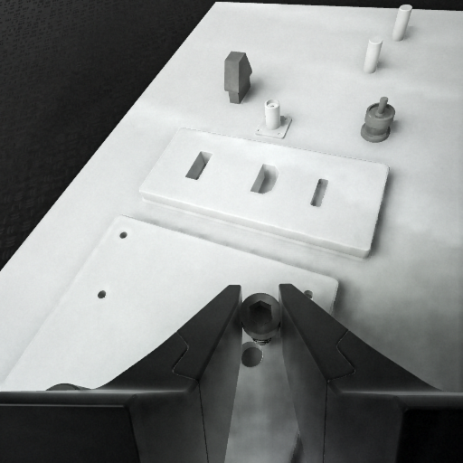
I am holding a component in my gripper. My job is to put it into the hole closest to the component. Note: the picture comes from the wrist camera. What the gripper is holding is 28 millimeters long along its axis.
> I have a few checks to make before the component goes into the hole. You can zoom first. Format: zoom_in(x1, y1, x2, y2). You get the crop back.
zoom_in(190, 280, 300, 390)
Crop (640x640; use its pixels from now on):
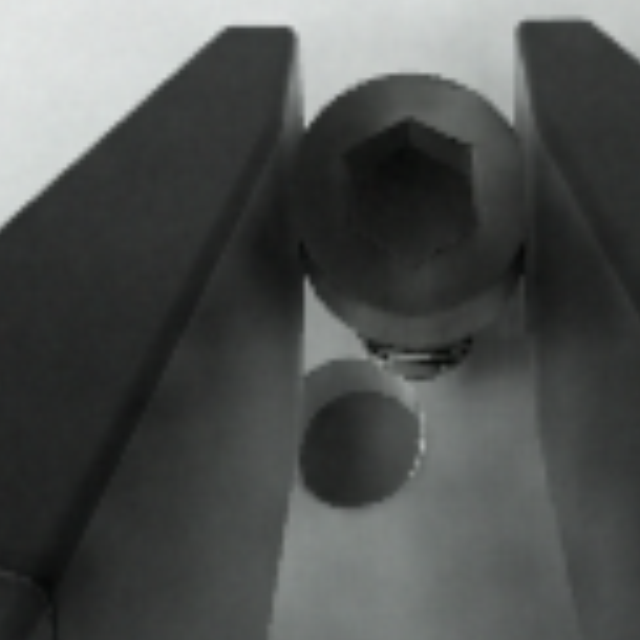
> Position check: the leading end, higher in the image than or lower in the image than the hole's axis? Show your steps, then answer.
Leading end at (415, 313), hole at (351, 430)
Gap along the axis ≈ 1.0 mm
Pushed straight in, it lands at (417, 317)
Its miss has a component of 110.3 px toward the top of the picture
Scale that way ≈ 16.15 px/mm
Offset = 110.3 / 16.15 = 6.8 mm
Answer: Higher
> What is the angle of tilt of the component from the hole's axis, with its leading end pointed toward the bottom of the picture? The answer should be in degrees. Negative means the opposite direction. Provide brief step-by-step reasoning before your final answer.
Leading end at (415, 313)
20 mm back along its center line: (412, 231)
If it were straight, that would be at (390, 218)
The difference has a component of 13.6 px toward the bottom of the picture
At about 17.89 px/mm, that's 13.6 / 17.89 = 0.8 mm
Its top leans asin(0.8 / 20) = 2° that way, so its leading end points toward the top of the picture
Answer: -2
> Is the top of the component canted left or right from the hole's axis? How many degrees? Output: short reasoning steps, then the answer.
Leading end at (415, 313)
20 mm back along its center line: (412, 231)
If it were straight, that would be at (390, 218)
The difference has a component of 21.1 px right
At about 17.95 px/mm, that's 21.1 / 17.95 = 1.2 mm
Its top leans asin(1.2 / 20) = 3° that way, so its leading end points left
Answer: 3° right
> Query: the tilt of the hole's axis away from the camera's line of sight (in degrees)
13
